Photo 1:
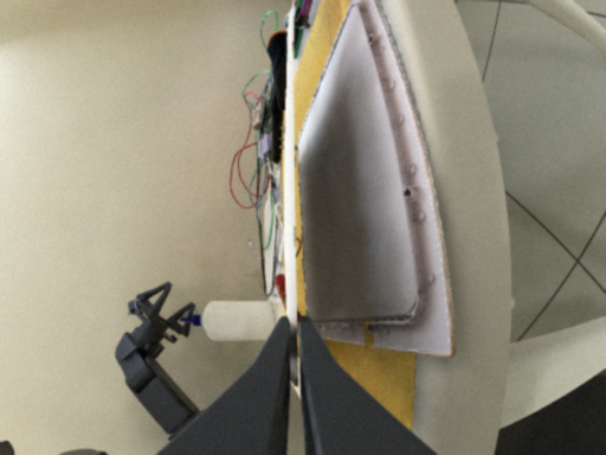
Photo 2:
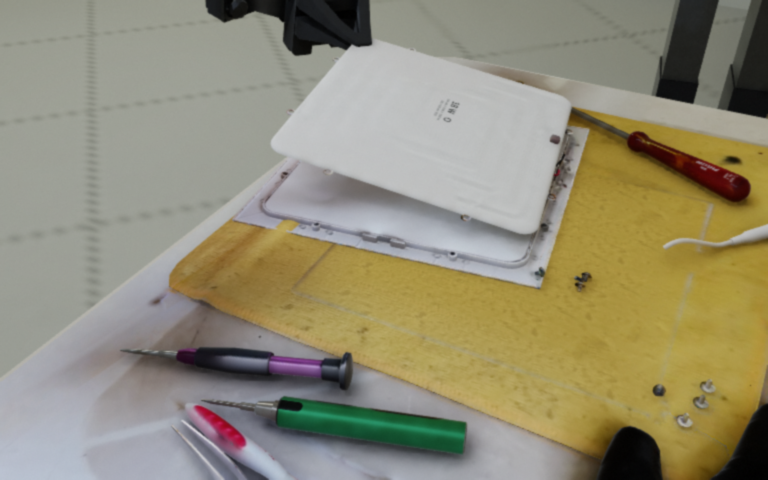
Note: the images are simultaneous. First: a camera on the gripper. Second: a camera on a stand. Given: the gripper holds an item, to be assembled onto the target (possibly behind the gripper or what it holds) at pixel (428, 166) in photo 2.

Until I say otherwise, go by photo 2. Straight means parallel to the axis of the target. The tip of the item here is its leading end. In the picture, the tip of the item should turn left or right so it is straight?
right

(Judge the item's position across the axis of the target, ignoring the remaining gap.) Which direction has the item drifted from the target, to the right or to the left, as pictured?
It has drifted to the right.

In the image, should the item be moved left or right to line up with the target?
Left

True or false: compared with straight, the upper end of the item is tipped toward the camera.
True

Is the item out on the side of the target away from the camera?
Yes
